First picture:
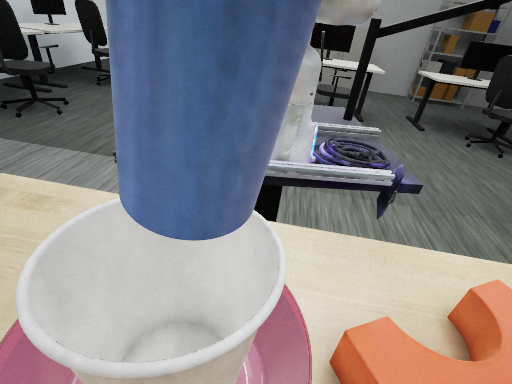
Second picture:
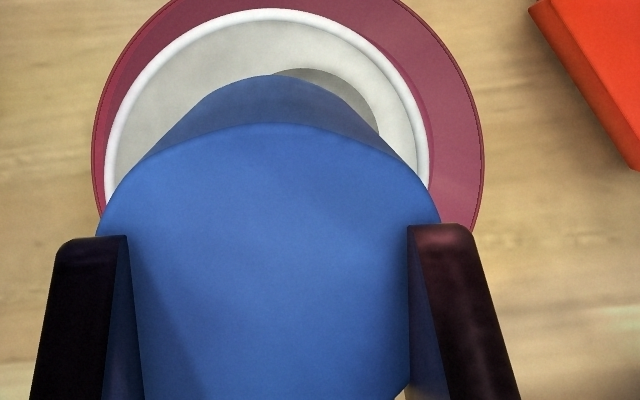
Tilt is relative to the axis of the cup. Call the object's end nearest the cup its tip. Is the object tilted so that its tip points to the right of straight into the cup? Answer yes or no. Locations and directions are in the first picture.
no
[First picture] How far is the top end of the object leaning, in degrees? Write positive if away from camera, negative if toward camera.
-9°
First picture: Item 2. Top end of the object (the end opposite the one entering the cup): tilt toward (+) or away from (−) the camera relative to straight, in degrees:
9°
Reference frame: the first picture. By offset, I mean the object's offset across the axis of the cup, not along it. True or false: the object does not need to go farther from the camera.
True
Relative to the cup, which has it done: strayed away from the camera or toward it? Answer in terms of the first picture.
away
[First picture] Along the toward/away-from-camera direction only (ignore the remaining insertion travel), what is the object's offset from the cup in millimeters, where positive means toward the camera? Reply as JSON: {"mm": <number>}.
{"mm": -1.7}
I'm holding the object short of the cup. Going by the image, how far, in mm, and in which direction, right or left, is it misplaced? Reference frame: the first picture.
7.6 mm, right
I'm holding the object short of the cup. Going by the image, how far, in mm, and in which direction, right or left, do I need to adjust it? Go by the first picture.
7.6 mm, left
